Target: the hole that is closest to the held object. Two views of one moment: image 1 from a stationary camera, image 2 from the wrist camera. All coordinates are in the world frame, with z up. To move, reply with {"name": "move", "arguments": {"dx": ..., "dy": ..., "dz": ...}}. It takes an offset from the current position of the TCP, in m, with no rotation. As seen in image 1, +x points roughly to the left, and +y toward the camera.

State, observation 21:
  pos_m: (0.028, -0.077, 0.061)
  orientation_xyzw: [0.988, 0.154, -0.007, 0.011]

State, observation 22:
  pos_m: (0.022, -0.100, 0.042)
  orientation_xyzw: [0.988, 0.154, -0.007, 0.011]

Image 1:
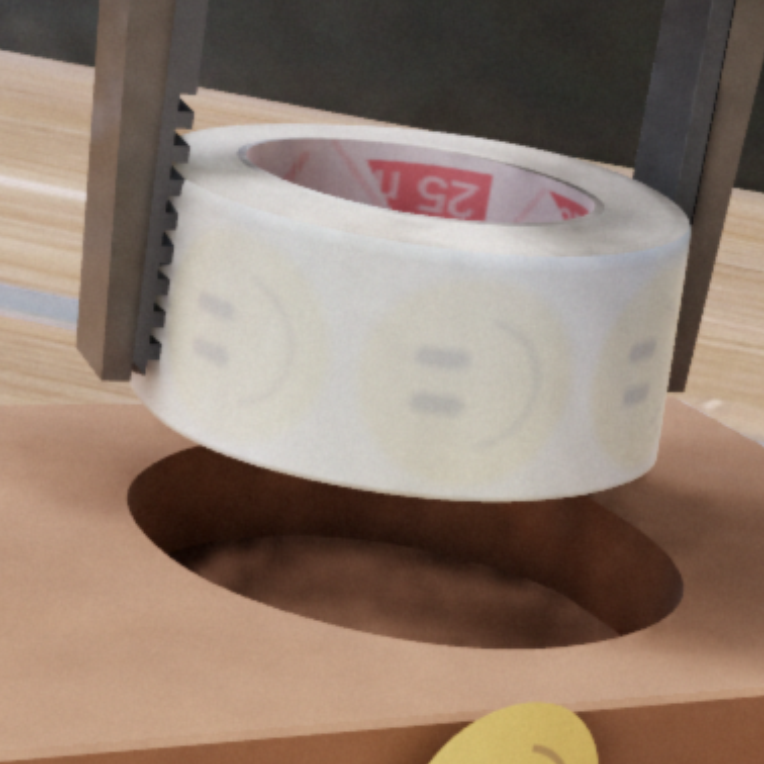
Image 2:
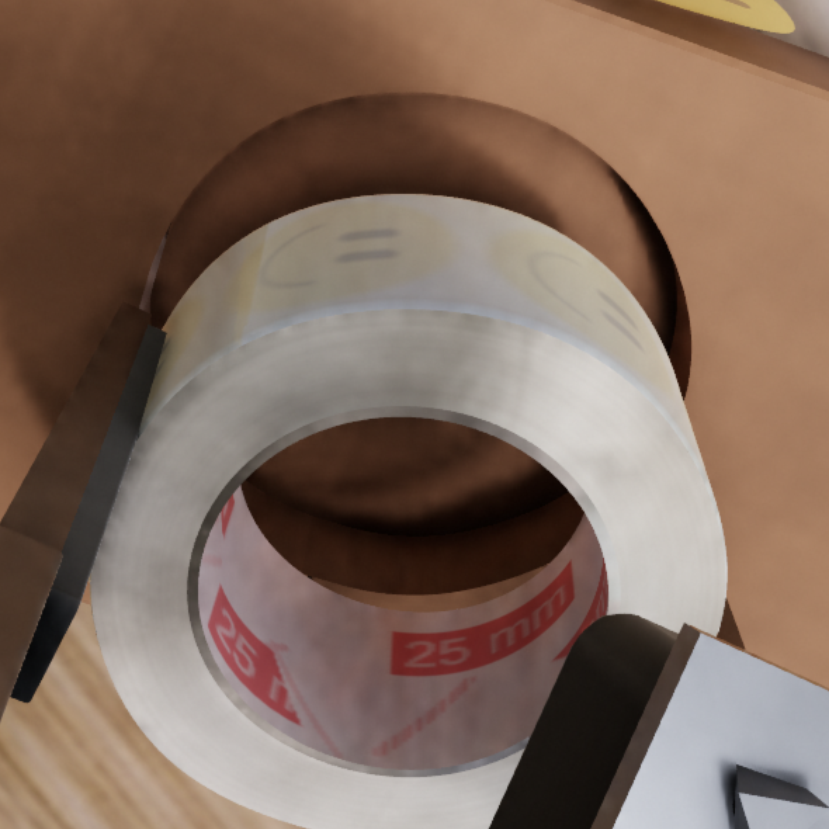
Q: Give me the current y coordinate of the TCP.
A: -0.100
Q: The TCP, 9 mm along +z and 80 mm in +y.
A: {"name": "move", "arguments": {"dx": 0.000, "dy": 0.080, "dz": 0.009}}
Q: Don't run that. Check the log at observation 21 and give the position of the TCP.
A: (0.028, -0.077, 0.061)
